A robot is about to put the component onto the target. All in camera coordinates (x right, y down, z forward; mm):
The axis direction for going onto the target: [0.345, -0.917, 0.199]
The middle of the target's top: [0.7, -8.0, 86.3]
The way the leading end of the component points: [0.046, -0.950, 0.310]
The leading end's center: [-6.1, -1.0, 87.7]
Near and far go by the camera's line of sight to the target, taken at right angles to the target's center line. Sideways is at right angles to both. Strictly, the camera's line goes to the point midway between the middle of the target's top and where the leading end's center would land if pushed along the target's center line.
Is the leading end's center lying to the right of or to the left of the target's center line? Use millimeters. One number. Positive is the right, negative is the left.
-3.8
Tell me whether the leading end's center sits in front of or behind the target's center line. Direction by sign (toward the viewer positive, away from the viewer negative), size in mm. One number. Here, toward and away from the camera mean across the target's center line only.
-3.4
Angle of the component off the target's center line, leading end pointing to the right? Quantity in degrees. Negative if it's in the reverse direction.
-17
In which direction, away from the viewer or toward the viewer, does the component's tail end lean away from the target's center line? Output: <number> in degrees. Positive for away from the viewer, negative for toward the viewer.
-8
